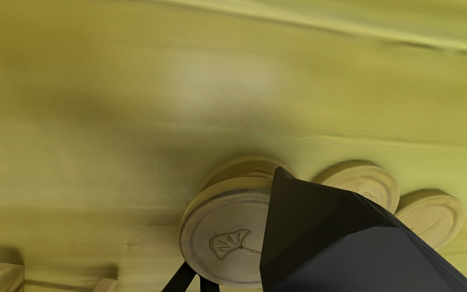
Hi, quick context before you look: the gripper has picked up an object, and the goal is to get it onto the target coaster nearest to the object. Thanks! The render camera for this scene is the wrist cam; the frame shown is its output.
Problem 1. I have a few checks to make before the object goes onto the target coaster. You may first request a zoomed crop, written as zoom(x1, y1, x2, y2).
zoom(160, 72, 380, 292)
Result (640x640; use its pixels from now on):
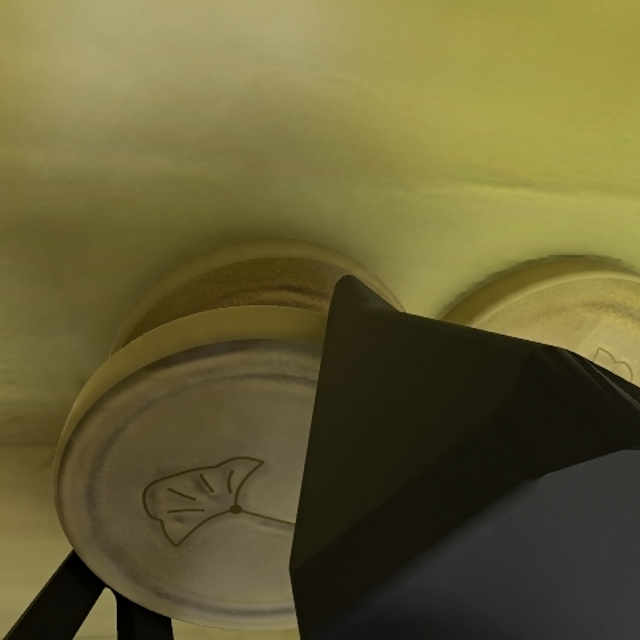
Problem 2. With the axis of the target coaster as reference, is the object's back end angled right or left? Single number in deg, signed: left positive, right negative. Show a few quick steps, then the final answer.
Leading end at [254, 466]
10 mm back along its center line: [257, 510]
If it were straight, that would be at [263, 509]
The difference has a component of 5.4 px left
At about 5.27 px/mm, that's 5.4 / 5.27 = 1.0 mm
Its back end leans asin(1.0 / 10) = 6° that way, so its leading end points right
Answer: 6
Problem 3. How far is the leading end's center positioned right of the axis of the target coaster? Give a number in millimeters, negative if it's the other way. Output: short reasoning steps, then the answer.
Leading end at [254, 466], target coaster at [267, 396]
Gap along the axis ≈ 20.0 mm
Pushed straight on, it lands at [240, 398]
Its miss has a component of 26.3 px left
Scale that way ≈ 4.06 px/mm
Offset = 26.3 / 4.06 = 6.5 mm
Answer: -6.5
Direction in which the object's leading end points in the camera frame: [0.01, -0.37, 0.93]
